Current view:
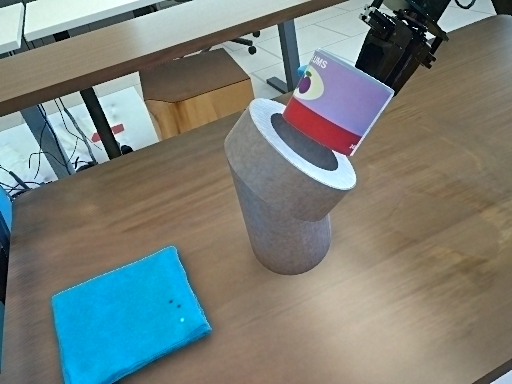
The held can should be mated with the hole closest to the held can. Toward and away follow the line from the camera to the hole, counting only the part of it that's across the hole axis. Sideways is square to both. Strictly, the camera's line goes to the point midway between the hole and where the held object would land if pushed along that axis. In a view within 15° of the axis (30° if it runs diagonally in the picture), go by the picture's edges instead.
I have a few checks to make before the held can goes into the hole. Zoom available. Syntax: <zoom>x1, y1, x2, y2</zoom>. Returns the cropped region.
<zoom>220, 20, 400, 200</zoom>
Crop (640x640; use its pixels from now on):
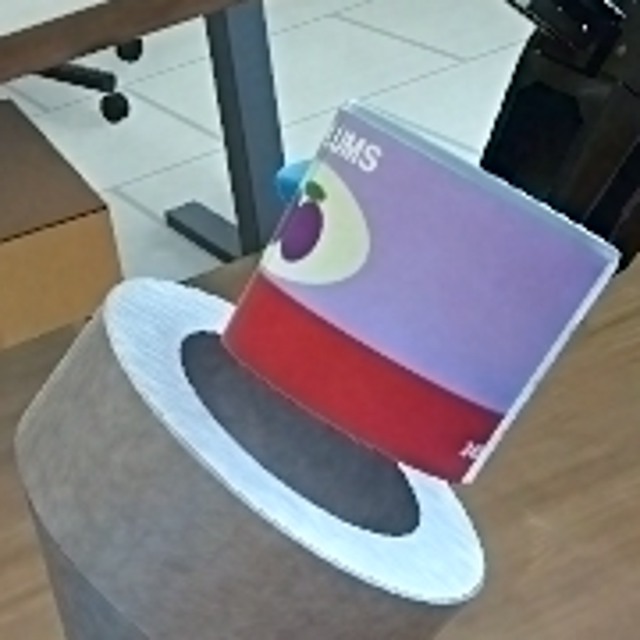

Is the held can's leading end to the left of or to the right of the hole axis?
Right

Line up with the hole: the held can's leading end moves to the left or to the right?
Left

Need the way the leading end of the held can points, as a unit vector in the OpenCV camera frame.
[-0.47, 0.82, 0.32]

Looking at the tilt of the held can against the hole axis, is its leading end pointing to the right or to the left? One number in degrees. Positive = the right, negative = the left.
9

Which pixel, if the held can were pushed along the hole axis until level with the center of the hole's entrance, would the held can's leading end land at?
(322, 436)

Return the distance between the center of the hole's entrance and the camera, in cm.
34.0 cm

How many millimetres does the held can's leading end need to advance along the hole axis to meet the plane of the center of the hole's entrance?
8.3 mm

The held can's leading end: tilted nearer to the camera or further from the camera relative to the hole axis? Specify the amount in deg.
9° nearer

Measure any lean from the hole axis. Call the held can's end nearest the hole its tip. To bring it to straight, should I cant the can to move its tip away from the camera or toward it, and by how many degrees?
Tip away from the camera, 9°

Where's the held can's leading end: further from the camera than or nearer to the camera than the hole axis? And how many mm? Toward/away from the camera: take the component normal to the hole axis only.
Can't tell exactly from this view: somewhere between 1.0 mm nearer and 10.0 mm further. I'd look again from closer, or from another side.

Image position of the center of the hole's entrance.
(302, 430)
